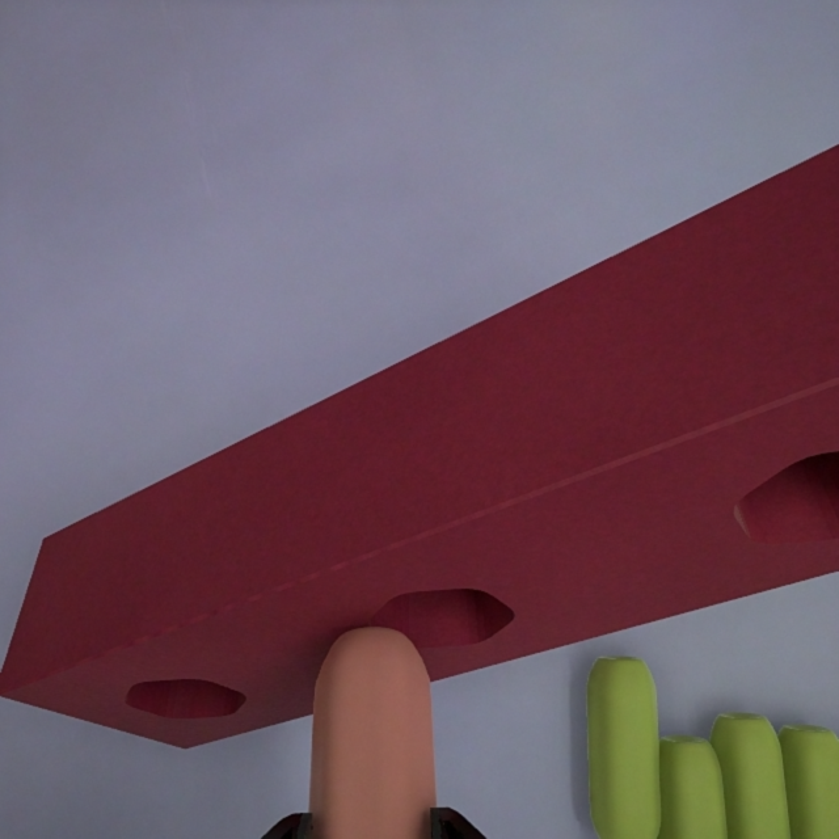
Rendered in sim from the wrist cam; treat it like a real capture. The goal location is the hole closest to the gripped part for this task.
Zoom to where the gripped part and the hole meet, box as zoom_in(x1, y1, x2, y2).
zoom_in(160, 419, 580, 839)
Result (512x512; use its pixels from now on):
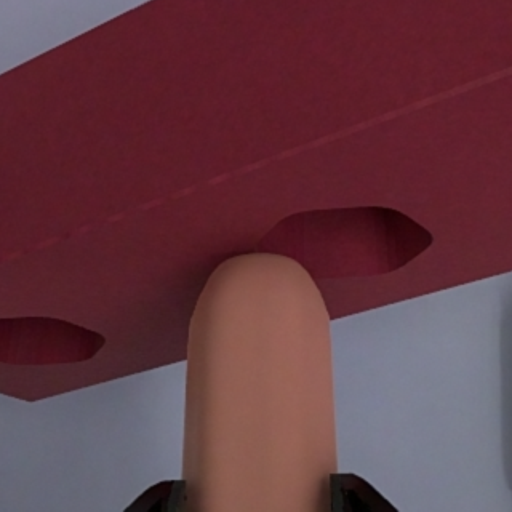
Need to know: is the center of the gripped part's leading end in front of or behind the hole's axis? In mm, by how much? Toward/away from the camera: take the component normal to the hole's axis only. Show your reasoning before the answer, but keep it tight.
Leading end at (259, 270), hole at (343, 245)
Gap along the axis ≈ 1.2 mm
Pushed straight in, it lands at (259, 262)
Its miss has a component of 14.6 px away from the viewer
Scale that way ≈ 2.71 px/mm
Offset = 14.6 / 2.71 = 5.4 mm
Answer: Behind, 5.4 mm
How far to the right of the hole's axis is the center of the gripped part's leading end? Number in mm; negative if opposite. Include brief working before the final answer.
Leading end at (259, 270), hole at (343, 245)
Gap along the axis ≈ 1.2 mm
Pushed straight in, it lands at (259, 262)
Its miss has a component of 84.5 px to the left
Scale that way ≈ 6.58 px/mm
Offset = 84.5 / 6.58 = 12.8 mm
Answer: -12.8
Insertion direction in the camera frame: [-0.03, -0.78, 0.63]
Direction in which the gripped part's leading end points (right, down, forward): [-0.04, -0.76, 0.64]
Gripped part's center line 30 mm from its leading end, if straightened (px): (258, 487)
